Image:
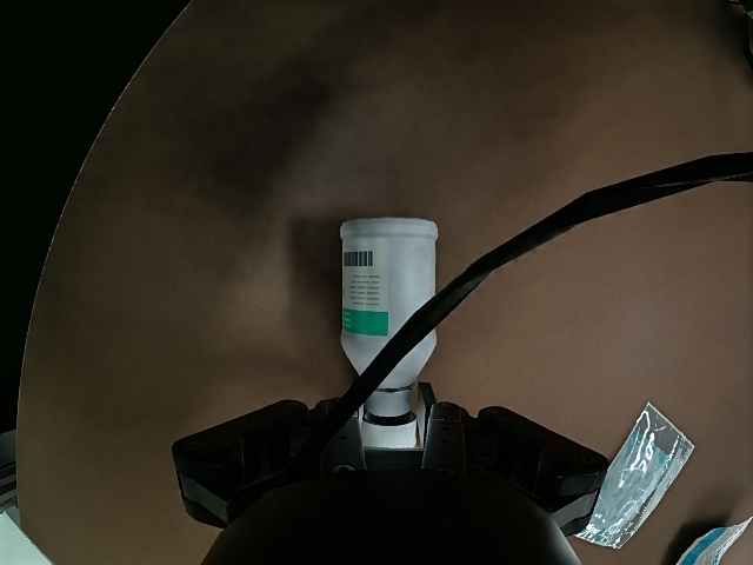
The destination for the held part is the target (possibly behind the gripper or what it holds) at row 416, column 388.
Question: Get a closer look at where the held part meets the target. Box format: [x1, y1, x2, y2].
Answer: [280, 250, 510, 480]
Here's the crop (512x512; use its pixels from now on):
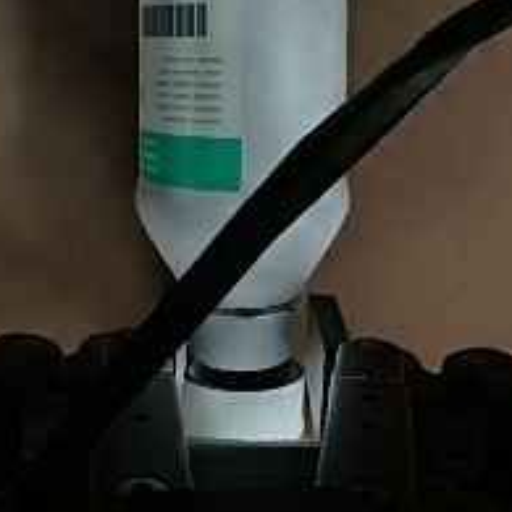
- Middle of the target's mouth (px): [242, 371]
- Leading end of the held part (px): [241, 352]
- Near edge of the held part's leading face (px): [240, 372]
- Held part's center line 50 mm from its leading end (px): [242, 145]
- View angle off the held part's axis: 68°
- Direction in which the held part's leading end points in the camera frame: [0.00, 1.00, 0.04]
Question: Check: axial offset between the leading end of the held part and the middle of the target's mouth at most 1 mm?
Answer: No
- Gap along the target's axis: 5.7 mm
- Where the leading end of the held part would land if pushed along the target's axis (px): [240, 375]
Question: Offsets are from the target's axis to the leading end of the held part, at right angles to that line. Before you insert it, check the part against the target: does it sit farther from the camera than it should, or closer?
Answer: Closer
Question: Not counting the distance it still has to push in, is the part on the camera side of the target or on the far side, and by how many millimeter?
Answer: On the camera side, 3.1 mm.
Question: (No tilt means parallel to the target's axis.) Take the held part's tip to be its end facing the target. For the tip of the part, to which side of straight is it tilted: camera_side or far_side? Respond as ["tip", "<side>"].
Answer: ["tip", "far_side"]
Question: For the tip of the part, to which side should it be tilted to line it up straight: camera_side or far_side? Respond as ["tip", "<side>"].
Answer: ["tip", "camera_side"]
